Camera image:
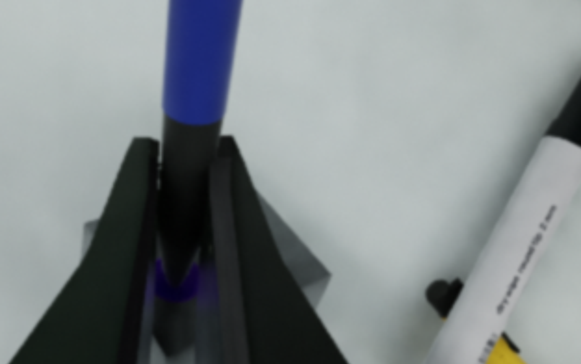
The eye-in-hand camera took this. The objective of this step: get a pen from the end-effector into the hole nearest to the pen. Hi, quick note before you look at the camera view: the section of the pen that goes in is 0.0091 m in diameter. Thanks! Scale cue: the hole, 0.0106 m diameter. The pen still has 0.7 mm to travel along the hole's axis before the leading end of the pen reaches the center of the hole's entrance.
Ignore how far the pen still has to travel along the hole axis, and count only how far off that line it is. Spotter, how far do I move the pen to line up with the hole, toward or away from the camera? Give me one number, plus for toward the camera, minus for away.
-1.6 mm
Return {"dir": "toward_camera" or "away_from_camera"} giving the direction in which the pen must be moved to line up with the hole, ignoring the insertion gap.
{"dir": "away_from_camera"}
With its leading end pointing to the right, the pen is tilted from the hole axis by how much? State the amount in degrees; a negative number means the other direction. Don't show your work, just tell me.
+4.7
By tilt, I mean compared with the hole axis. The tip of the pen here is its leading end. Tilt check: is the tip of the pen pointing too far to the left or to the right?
right
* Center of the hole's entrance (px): (175, 277)
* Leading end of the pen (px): (174, 282)
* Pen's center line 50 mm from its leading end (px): (198, 67)
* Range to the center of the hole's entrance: 12.3 cm
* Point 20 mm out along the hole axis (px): (191, 208)
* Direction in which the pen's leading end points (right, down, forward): [-0.15, 0.82, 0.55]
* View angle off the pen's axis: 38.5 degrees
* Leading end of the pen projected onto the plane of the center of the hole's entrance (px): (174, 284)
